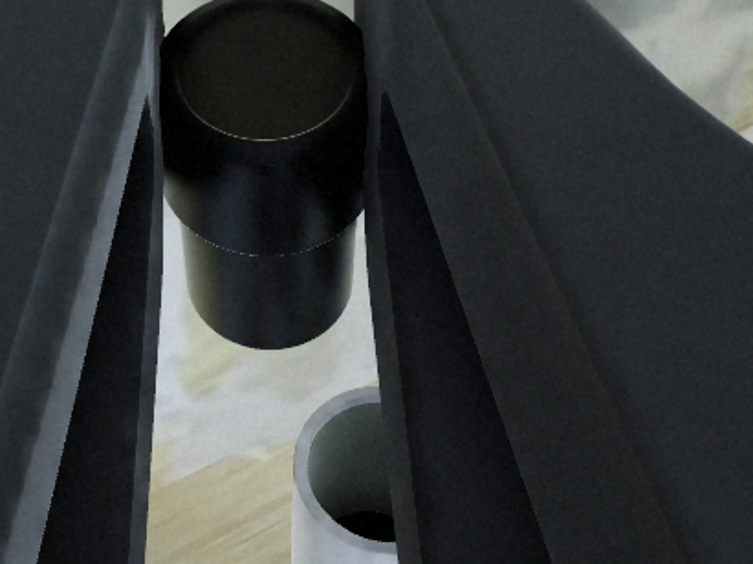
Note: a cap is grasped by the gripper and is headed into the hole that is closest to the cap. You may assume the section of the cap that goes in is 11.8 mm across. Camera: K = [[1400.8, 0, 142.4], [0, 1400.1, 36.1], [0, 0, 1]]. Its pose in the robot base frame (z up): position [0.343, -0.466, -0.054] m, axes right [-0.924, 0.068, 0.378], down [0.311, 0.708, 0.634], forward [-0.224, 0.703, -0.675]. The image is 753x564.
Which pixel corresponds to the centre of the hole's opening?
(385, 465)
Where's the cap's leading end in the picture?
(269, 279)
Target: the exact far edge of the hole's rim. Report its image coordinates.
(387, 395)
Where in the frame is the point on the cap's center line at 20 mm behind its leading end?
(265, 108)
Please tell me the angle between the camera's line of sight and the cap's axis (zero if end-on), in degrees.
31°
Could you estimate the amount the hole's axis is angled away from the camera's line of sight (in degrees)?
28°
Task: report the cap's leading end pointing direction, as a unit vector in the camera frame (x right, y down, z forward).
[0.08, 0.65, 0.76]
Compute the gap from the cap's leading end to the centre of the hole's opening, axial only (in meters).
0.0169 m
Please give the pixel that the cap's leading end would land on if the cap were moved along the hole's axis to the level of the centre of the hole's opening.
(269, 402)
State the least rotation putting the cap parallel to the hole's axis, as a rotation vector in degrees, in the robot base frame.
[4, 0, -2]
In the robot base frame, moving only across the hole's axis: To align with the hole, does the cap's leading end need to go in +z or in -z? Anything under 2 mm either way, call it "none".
+z
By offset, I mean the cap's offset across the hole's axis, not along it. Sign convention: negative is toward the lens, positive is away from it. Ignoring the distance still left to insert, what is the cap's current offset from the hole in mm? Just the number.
4.5
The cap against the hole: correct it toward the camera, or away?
toward the camera
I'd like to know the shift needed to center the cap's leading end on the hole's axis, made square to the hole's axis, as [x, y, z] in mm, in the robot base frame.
[-5.7, 0.0, 8.5]
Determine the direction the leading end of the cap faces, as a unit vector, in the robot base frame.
[-0.04, 1.00, -0.07]
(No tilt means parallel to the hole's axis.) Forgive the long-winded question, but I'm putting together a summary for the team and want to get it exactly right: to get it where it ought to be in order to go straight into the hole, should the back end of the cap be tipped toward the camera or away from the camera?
Away
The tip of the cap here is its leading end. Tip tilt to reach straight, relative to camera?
4° toward the camera.
